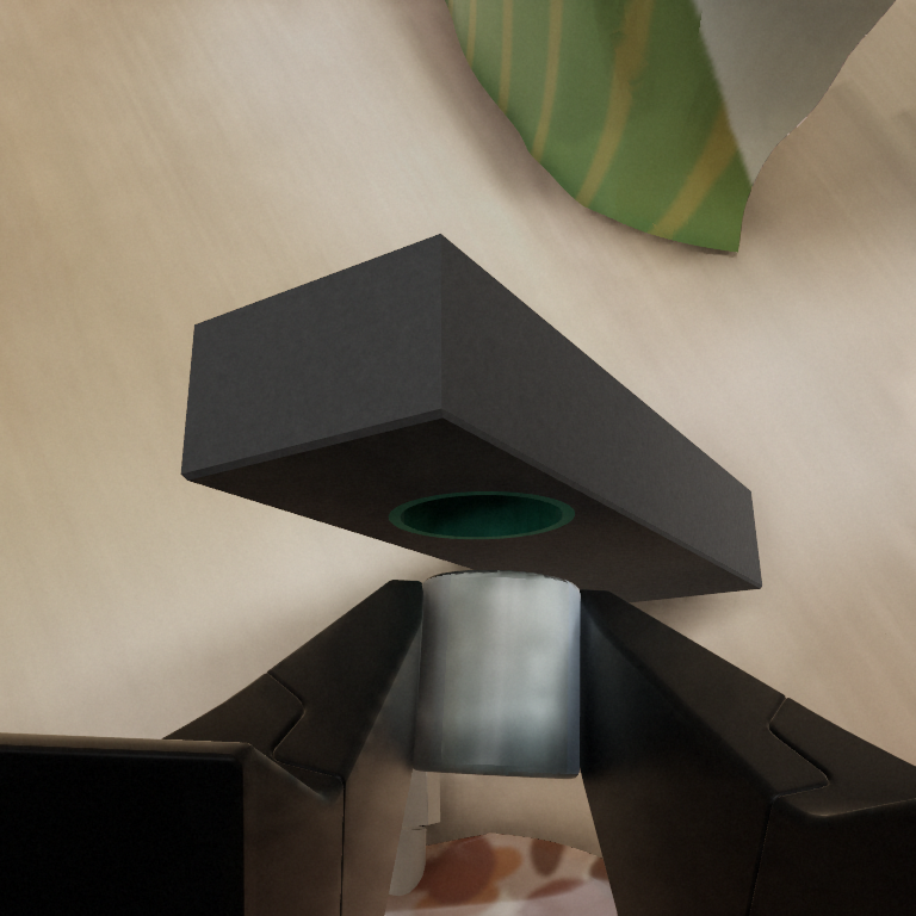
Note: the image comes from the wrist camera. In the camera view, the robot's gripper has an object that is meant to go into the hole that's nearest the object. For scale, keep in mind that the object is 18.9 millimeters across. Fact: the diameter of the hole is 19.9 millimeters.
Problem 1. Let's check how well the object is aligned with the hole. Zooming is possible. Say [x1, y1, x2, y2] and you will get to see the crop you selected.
[240, 350, 700, 810]
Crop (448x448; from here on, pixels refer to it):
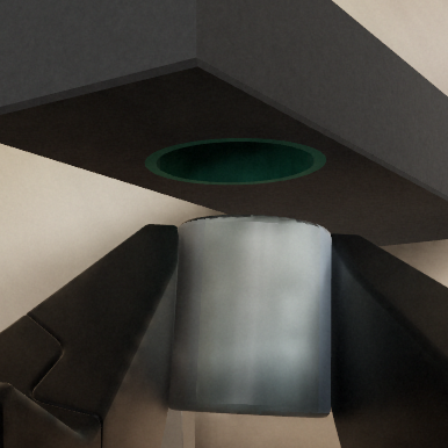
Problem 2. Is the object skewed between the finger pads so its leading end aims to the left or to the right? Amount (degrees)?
Right, 1°
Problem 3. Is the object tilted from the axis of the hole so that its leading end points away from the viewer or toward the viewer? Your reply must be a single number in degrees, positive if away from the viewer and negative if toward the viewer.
0
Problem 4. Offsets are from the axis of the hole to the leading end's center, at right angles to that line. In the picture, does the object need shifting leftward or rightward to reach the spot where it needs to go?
It needs shifting leftward.
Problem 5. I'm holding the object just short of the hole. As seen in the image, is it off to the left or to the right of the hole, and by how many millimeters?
To the right, 2.1 mm
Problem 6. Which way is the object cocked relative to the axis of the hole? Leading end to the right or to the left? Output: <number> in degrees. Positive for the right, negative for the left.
3
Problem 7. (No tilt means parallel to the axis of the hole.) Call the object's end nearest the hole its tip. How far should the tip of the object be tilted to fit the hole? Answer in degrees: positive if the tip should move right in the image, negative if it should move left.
-3°
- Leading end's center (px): [253, 228]
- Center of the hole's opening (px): [235, 163]
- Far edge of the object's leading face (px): [253, 242]
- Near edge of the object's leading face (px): [254, 212]
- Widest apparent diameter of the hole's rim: 158 px
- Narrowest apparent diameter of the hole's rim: 41 px
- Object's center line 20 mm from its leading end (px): [247, 400]
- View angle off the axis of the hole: 75°
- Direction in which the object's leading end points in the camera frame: [0.05, -0.95, 0.32]
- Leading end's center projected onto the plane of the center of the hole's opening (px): [252, 163]
